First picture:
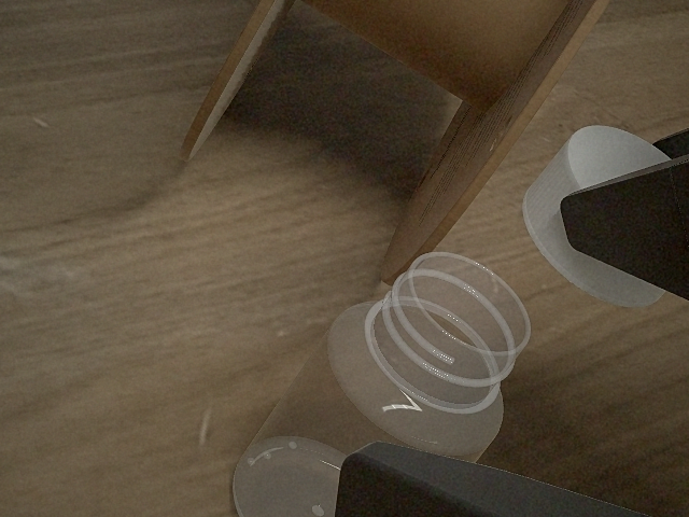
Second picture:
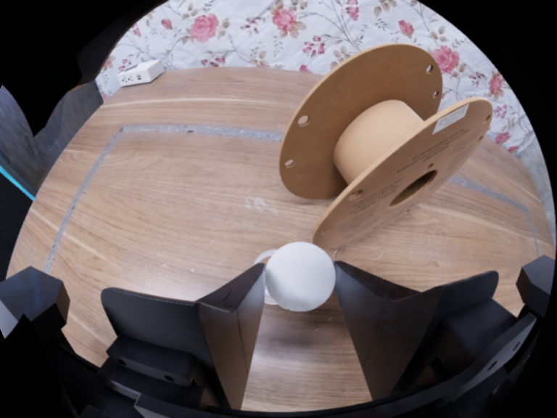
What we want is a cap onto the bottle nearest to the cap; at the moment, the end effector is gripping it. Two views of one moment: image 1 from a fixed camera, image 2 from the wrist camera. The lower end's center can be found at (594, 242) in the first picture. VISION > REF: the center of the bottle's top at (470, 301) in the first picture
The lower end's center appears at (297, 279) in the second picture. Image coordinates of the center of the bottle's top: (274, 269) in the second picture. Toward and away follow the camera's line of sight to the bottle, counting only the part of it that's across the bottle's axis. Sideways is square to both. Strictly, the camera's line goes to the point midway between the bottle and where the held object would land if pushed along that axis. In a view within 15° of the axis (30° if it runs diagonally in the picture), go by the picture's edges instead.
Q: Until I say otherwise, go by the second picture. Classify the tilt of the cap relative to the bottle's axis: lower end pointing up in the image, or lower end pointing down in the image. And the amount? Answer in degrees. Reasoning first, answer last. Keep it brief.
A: Lower end at (297, 279)
10 mm back along its center line: (299, 277)
If it were straight, that would be at (299, 276)
The difference has a component of 0.8 px down in the image
At about 1.81 px/mm, that's 0.8 / 1.81 = 0.4 mm
Its top leans asin(0.4 / 10) = 2° that way, so its lower end points up in the image
Answer: up, 2 degrees
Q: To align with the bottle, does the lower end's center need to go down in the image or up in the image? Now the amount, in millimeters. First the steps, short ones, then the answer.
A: Lower end at (297, 279), bottle at (274, 269)
Gap along the axis ≈ 24.5 mm
Pushed straight on, it lands at (293, 285)
Its miss has a component of 15.6 px down in the image
Scale that way ≈ 1.39 px/mm
Offset = 15.6 / 1.39 = 11.2 mm
Answer: up, 11.2 mm
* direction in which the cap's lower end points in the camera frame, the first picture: [-0.47, 0.65, 0.60]
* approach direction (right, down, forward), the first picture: [-0.46, 0.68, 0.57]
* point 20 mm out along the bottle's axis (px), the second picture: (275, 263)
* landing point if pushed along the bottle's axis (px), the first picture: (536, 318)
